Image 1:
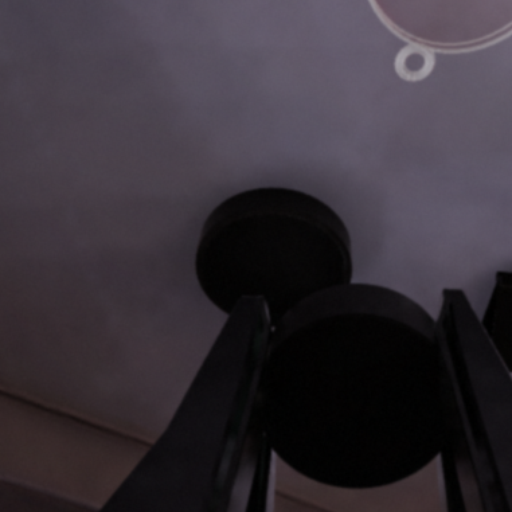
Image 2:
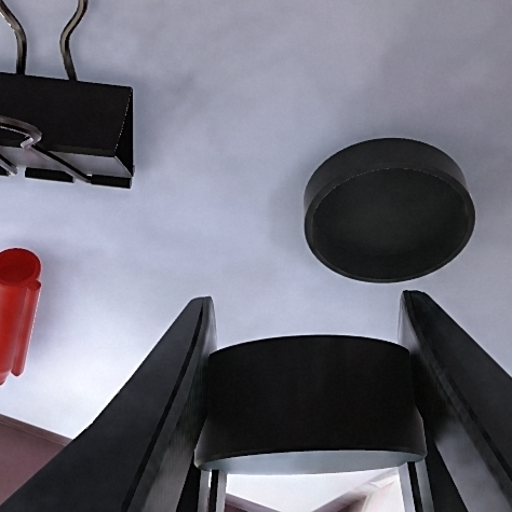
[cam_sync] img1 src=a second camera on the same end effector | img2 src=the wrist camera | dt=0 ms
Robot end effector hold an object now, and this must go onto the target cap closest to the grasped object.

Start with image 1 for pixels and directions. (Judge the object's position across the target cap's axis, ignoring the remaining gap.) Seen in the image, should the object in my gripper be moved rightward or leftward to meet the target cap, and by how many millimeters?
Leftward, 15 mm
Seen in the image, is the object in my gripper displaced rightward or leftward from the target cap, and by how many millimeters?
Rightward, 15 mm
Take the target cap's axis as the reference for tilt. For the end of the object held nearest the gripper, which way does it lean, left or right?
left
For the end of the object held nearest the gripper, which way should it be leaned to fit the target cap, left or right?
right
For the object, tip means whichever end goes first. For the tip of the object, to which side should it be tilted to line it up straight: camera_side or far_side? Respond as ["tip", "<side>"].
["tip", "camera_side"]
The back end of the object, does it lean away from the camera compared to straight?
No
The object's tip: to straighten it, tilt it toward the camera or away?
Toward, by 20°.
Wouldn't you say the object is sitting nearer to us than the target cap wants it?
Yes
